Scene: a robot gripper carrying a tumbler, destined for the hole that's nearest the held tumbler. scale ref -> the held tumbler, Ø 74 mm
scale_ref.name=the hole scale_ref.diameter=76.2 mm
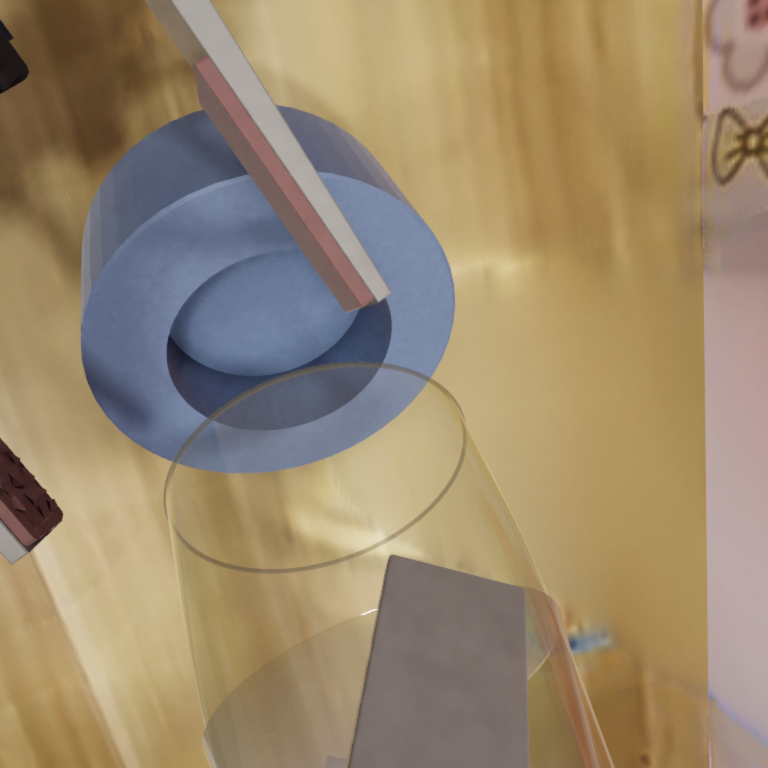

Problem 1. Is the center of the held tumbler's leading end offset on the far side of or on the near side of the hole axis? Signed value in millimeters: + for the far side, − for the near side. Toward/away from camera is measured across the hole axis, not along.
-17.2

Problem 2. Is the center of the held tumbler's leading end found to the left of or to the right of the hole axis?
Left

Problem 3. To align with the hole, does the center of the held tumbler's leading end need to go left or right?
Right
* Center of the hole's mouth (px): (285,349)
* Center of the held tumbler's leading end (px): (324,479)
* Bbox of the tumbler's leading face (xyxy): [162, 360, 466, 570]
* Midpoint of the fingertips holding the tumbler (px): (403,698)
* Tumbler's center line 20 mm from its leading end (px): (347,548)
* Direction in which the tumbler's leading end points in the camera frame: [-0.31, -0.65, 0.69]
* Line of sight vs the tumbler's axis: 52.3°
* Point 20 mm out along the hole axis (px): (298,388)
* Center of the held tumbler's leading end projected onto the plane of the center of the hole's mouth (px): (267,311)
